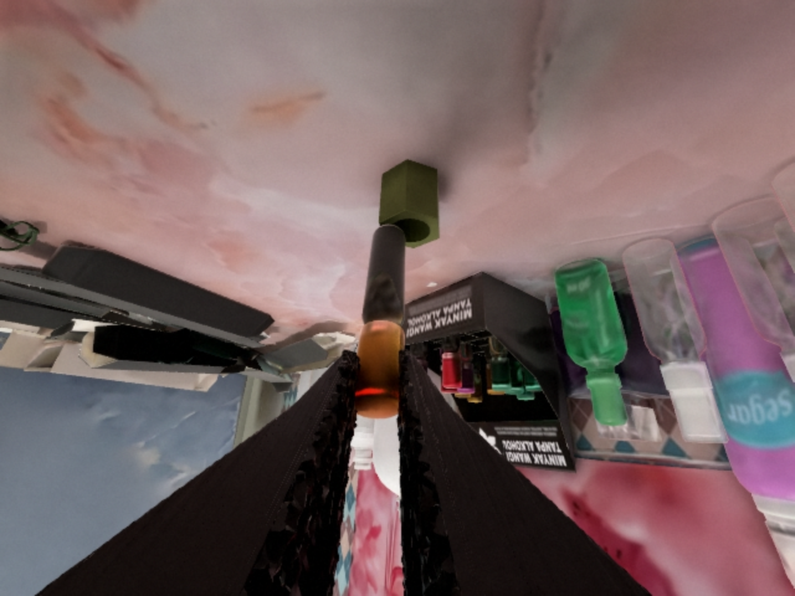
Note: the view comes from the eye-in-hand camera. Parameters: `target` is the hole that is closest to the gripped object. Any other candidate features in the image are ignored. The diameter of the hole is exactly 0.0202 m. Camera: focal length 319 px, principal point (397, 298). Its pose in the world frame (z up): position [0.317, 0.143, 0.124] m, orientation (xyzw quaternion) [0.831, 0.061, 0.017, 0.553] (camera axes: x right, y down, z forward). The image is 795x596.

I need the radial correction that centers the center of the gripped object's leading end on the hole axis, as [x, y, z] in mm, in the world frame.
[10.3, 0.4, 0.0]

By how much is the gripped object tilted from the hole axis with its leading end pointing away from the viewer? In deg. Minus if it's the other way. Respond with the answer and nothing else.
20

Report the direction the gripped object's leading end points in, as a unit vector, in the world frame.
[0.03, -0.35, -0.94]

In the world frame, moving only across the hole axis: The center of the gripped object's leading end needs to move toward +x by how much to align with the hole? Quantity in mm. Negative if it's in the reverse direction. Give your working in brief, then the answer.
Move to the right ≈ 10.2 mm, along [0.99, 0.10, 0.00]
Move away from the viewer ≈ 0.7 mm, along [0.10, -0.99, 0.00]
x: 10.2 × 0.99 + 0.7 × 0.1 = 10.2 mm
Answer: 10.2

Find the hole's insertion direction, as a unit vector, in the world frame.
[0.00, 0.00, -1.00]

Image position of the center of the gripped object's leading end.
(389, 237)

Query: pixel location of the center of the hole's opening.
(409, 231)

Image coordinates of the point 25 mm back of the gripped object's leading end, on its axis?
(386, 271)

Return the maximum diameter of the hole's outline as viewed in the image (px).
41 px

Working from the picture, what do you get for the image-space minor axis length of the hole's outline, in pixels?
24 px

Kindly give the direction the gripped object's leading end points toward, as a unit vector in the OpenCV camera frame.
[0.03, -0.73, 0.68]

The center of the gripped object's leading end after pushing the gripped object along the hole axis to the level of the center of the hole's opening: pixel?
(389, 229)

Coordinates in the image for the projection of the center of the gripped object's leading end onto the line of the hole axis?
(409, 239)
